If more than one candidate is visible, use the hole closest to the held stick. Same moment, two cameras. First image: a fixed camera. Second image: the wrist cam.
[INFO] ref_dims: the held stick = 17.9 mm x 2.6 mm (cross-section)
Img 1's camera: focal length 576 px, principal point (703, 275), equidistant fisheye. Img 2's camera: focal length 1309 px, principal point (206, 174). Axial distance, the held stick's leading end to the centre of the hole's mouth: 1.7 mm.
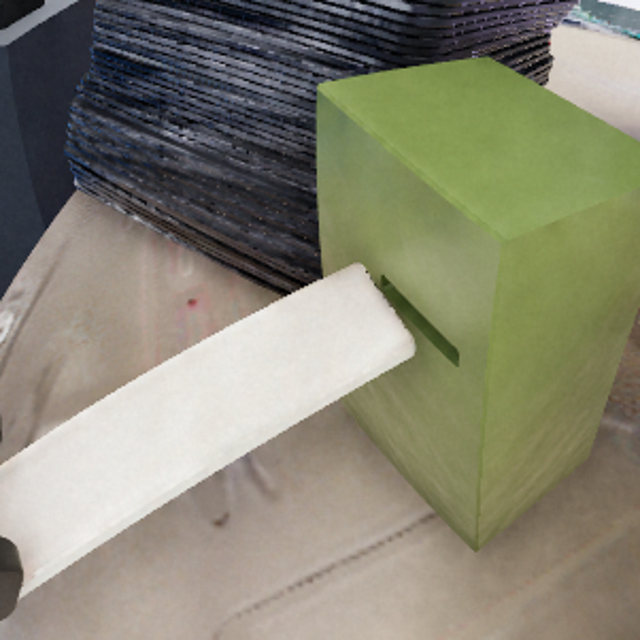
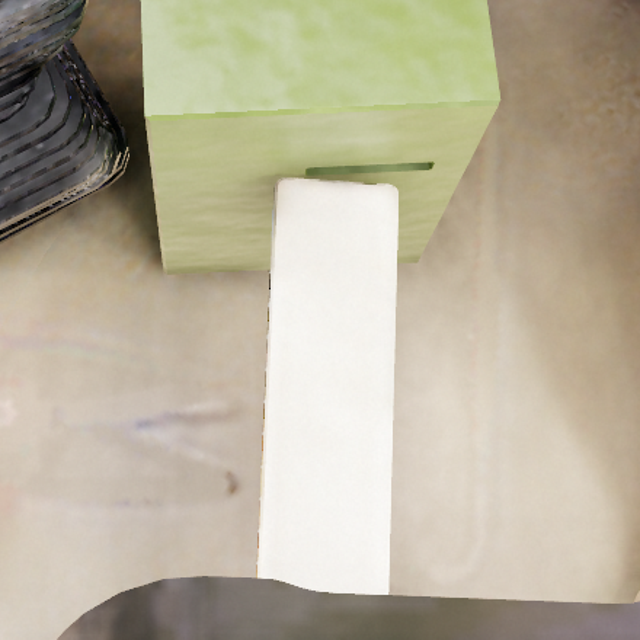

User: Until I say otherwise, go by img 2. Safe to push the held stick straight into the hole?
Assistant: No. Swing the held stick's rear end 7° right and 8° toward the camera, pivoting on its leading end. Turn it 3° counterclockwise, as seen from its rear end. Move the held stick 4.9 mm right. Then push it straight in.
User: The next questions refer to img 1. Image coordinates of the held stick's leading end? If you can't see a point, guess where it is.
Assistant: (387, 304)
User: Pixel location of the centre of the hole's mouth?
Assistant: (417, 318)
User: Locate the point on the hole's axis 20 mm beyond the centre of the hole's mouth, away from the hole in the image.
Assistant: (290, 383)
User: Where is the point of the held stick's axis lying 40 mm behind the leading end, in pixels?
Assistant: (143, 441)
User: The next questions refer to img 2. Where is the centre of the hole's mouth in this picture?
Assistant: (369, 168)
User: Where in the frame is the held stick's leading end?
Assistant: (336, 181)
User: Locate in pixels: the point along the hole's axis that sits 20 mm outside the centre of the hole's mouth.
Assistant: (382, 302)
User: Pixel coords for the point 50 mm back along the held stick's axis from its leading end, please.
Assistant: (324, 539)
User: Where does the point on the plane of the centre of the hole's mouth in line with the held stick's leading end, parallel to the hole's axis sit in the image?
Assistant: (335, 170)
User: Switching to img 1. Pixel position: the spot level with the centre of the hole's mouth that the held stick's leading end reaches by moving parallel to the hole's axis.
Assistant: (397, 299)
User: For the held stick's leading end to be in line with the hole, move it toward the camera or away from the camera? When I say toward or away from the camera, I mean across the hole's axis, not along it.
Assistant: toward
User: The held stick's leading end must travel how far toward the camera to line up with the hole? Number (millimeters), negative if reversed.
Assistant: +3.5
